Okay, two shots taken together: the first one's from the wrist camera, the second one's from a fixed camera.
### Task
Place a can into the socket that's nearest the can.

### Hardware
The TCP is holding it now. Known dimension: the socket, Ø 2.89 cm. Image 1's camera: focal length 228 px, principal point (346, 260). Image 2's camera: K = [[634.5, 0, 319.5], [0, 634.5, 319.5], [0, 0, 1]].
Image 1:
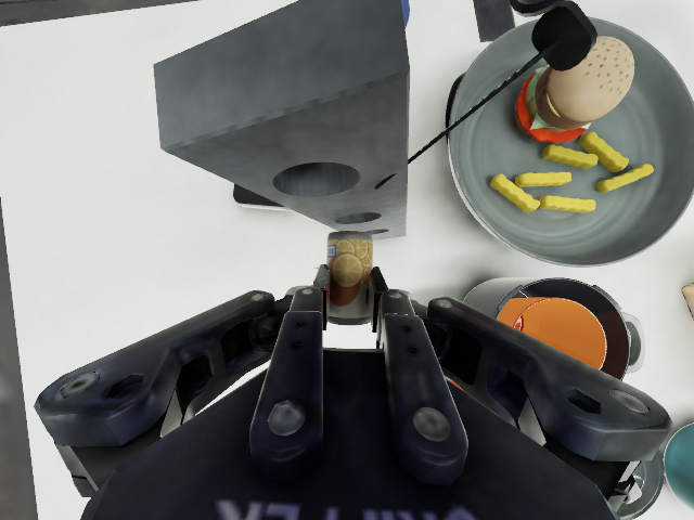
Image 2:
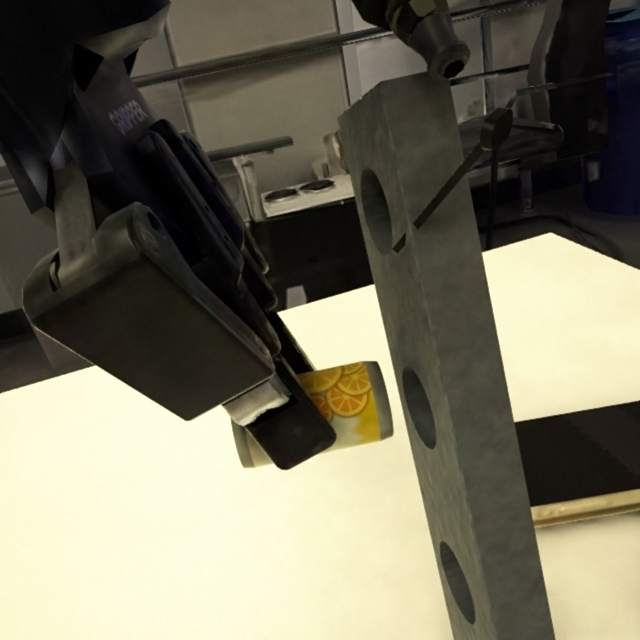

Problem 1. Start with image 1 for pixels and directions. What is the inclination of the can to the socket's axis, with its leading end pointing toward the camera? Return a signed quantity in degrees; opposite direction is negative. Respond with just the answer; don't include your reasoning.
-1
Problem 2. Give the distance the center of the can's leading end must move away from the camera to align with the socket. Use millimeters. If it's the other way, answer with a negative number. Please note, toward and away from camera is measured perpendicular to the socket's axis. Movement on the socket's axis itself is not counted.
3.7
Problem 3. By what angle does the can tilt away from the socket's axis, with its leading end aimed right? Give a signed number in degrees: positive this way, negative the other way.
8
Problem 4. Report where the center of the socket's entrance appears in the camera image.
(358, 218)
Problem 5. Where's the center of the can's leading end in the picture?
(350, 234)
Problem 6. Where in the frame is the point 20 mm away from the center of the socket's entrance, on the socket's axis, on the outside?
(361, 251)
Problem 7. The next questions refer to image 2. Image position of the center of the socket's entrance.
(418, 407)
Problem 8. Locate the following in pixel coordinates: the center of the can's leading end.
(384, 398)
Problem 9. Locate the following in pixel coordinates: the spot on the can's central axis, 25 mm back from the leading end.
(312, 413)
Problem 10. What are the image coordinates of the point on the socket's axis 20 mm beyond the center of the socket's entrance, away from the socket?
(362, 424)
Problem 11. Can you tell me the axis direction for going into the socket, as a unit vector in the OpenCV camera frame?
[0.95, -0.26, 0.15]
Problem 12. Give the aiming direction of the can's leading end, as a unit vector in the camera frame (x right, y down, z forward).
[0.98, -0.20, 0.03]
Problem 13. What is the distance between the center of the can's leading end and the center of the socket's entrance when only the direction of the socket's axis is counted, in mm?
9.5
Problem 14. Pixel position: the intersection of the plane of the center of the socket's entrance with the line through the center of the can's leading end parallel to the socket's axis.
(410, 390)
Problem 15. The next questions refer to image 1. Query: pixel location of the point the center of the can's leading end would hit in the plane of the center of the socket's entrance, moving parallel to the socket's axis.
(348, 218)
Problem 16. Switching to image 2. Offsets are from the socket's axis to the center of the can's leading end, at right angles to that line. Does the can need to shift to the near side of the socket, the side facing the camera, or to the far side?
near
